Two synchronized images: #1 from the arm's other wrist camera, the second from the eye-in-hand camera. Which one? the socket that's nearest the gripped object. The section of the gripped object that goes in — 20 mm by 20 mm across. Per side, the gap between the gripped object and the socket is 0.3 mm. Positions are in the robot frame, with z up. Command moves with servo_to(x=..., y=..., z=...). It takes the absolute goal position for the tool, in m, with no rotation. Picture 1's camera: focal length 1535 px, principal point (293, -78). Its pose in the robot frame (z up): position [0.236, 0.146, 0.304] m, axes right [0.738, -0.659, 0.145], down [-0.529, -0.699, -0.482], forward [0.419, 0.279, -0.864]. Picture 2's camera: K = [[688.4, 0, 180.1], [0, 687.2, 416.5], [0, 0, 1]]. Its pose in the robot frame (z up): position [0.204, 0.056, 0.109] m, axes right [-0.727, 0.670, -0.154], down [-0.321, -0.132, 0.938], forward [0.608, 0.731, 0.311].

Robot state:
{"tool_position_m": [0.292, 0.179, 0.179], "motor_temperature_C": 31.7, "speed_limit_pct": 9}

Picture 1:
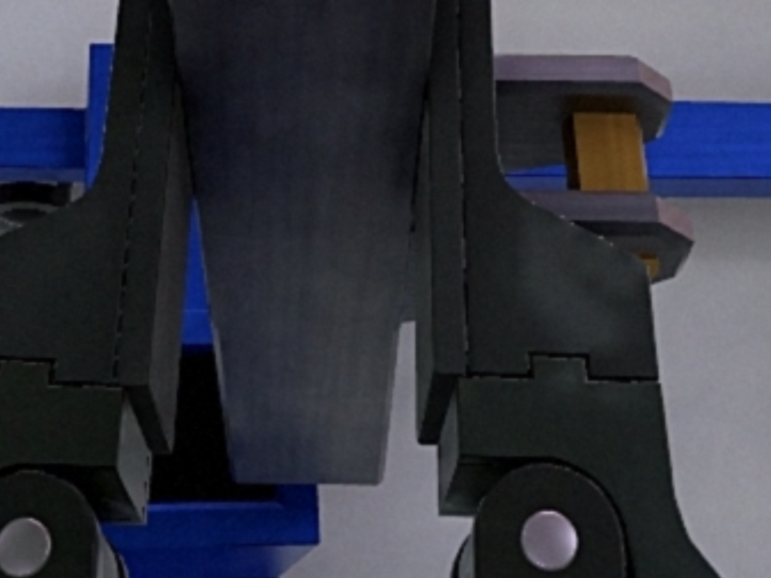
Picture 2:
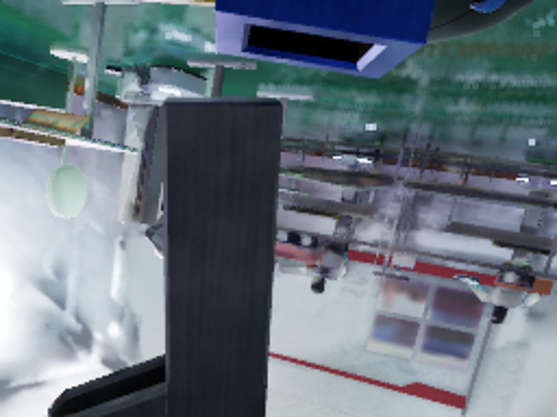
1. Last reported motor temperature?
31.7 C

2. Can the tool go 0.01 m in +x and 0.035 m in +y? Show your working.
Now at [0.292, 0.179, 0.179]
Move by [0.010, 0.035, 0.000]
x: 0.292 + 0.010 = 0.302
y: 0.179 + 0.035 = 0.214
z: 0.179 + 0.000 = 0.179
Answer: servo_to(x=0.302, y=0.214, z=0.179)

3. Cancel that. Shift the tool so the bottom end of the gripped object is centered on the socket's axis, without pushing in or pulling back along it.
servo_to(x=0.282, y=0.188, z=0.179)
